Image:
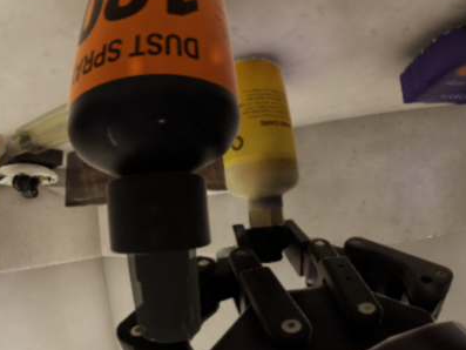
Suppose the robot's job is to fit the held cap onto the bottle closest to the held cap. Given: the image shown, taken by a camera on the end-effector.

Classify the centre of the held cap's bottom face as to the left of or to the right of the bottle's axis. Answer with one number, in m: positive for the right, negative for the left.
-0.002

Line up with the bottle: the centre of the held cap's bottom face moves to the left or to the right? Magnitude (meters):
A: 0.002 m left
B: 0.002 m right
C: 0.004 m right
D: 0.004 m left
B

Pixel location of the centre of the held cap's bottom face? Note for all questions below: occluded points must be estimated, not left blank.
x=264, y=227

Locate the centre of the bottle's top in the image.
x=267, y=225

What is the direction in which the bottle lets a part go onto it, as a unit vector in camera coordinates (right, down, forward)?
[-0.10, -0.99, 0.10]

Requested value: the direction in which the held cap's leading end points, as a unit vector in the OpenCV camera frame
[-0.09, -0.99, 0.11]

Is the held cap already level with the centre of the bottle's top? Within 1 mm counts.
yes

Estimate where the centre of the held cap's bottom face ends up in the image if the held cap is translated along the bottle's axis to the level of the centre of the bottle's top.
x=264, y=226

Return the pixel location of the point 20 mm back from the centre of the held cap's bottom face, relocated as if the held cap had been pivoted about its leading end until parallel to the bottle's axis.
x=267, y=259

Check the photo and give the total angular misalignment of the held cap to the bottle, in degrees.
1°
